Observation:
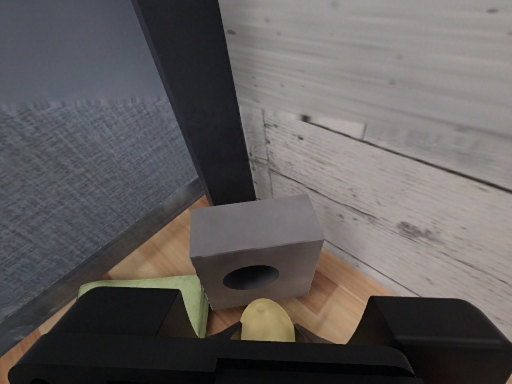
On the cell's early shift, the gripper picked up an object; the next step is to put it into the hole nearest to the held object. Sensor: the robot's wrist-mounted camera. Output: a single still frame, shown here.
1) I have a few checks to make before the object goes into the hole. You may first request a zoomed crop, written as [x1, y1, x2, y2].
[190, 240, 310, 360]
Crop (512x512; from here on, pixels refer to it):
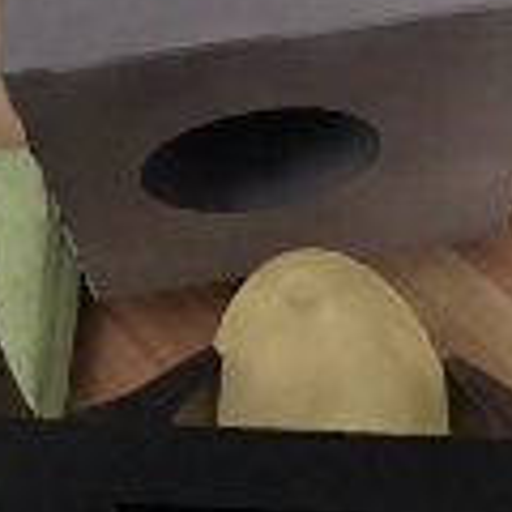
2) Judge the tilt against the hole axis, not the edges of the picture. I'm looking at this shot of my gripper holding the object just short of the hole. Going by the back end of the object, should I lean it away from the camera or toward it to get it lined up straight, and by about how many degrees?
Toward the camera, 9°
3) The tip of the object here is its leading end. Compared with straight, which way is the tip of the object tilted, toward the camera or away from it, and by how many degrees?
Toward the camera, 9°
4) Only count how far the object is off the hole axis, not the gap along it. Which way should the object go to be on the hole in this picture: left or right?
left
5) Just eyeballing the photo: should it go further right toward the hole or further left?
It should go further left.
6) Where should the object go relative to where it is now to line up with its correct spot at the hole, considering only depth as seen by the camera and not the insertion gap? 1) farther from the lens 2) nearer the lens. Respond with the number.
2
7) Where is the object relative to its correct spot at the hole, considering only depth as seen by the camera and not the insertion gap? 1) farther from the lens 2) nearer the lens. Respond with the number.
1
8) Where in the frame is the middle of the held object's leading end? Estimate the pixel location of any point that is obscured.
(293, 252)
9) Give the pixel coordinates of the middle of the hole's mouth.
(261, 164)
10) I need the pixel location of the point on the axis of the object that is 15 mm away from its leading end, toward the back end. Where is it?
(317, 367)
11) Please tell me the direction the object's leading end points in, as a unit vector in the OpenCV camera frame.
[-0.21, -0.80, 0.55]
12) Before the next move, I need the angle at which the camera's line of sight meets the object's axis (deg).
79
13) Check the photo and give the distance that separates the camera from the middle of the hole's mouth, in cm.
16.9 cm
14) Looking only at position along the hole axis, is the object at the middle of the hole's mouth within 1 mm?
No
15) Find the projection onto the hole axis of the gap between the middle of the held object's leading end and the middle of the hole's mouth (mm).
11.5
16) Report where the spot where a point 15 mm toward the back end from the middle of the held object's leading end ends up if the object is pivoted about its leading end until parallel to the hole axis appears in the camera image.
(310, 365)
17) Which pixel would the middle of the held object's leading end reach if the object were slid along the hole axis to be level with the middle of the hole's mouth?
(281, 175)
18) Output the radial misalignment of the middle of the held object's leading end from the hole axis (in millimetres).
5.7
